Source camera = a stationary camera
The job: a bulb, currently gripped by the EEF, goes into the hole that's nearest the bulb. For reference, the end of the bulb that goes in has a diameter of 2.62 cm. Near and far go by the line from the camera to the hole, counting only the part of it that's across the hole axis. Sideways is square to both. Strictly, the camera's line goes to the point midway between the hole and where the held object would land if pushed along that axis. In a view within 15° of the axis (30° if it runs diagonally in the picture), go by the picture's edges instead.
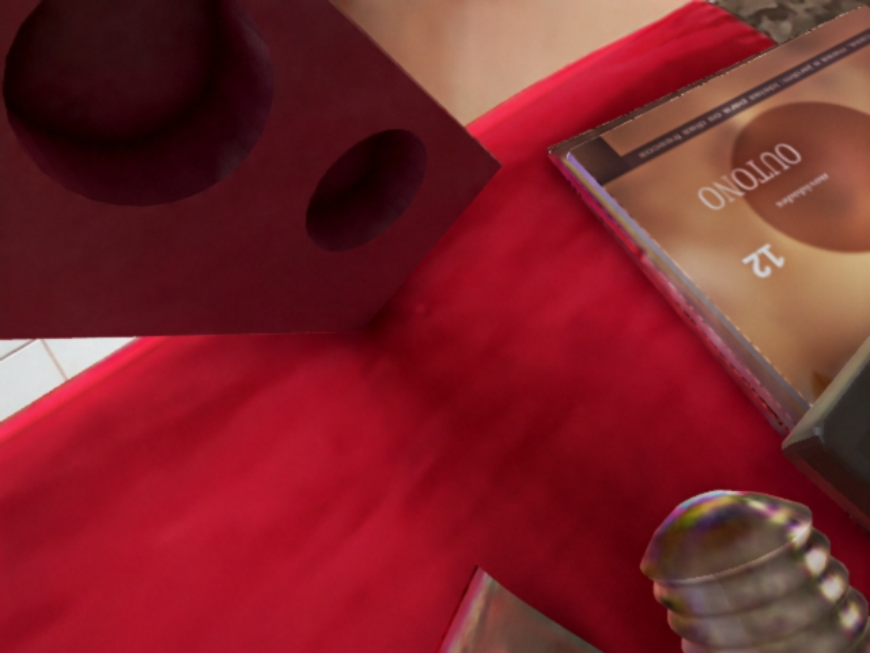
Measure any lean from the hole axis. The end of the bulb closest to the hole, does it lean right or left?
It leans right.
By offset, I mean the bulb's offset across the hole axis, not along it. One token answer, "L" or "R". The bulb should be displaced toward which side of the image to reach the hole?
L
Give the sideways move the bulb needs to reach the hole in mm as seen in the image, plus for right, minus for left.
-4.4 mm
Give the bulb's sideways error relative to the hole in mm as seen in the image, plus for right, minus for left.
+4.4 mm
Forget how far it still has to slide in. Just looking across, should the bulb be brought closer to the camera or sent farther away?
closer
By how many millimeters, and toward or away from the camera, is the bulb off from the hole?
2.3 mm away from the camera.
